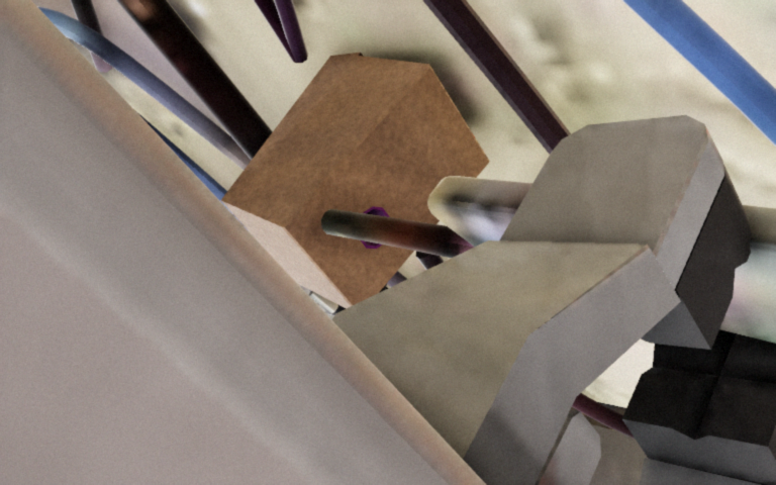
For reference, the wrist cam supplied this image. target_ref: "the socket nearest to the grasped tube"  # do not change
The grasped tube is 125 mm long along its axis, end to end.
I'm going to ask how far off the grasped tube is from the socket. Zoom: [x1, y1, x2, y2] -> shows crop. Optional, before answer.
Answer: [170, 100, 400, 330]
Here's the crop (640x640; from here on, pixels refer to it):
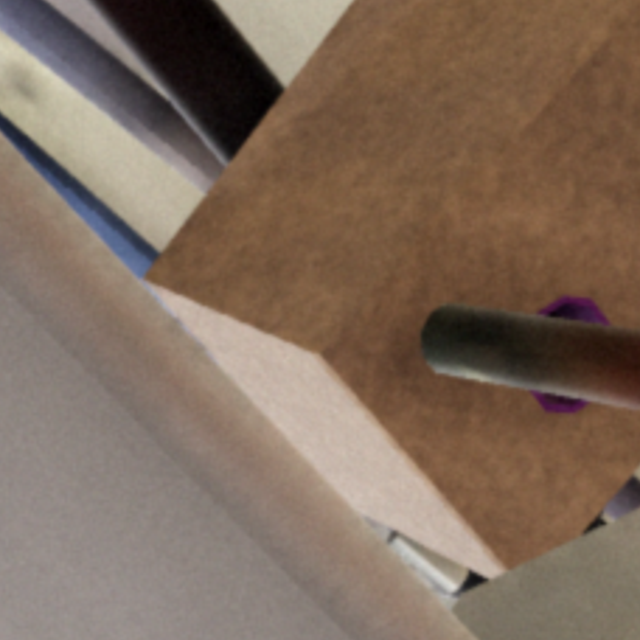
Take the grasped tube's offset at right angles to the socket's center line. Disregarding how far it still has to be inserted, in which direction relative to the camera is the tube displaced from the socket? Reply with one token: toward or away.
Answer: toward
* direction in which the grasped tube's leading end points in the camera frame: [-0.60, -0.13, 0.79]
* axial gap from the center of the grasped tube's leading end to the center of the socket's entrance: 0.34 cm
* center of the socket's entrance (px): [569, 354]
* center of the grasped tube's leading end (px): [448, 337]
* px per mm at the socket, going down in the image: 13.3
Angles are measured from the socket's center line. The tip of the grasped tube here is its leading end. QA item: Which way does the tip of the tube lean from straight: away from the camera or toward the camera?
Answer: The tip leans 2° away from the camera.
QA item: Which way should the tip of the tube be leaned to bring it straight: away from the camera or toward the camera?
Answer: The tip should be leaned 2° toward the camera.
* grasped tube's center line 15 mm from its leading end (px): [574, 362]
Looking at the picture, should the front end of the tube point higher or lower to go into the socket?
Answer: higher
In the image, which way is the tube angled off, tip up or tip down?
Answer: Tip down
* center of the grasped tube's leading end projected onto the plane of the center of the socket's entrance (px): [422, 327]
